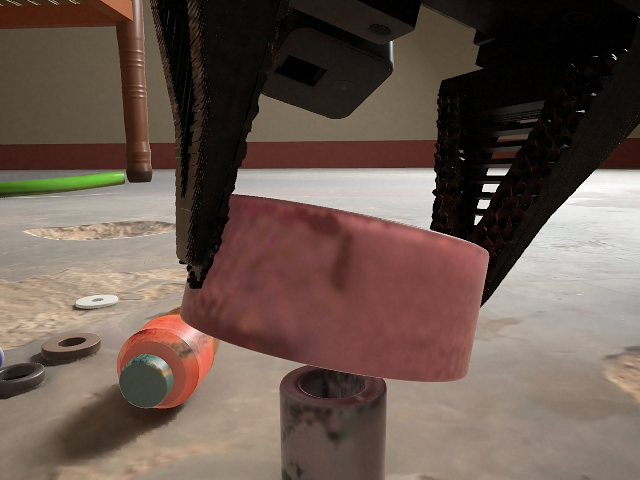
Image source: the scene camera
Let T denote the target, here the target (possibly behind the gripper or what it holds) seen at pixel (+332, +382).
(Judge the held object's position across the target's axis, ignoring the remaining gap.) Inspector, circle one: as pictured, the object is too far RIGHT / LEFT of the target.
Left
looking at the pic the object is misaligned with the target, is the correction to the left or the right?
to the right
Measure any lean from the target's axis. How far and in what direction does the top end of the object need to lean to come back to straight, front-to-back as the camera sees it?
12° toward the camera
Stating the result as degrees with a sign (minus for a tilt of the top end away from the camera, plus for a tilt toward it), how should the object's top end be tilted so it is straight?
+12°
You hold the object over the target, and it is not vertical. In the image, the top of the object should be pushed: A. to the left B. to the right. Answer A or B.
A
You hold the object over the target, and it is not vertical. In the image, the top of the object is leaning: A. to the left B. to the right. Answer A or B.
B
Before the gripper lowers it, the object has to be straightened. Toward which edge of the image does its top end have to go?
Left
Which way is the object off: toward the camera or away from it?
Toward the camera, 4.0 mm.
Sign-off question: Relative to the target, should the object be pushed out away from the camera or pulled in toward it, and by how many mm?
Out away from the camera, 4.0 mm
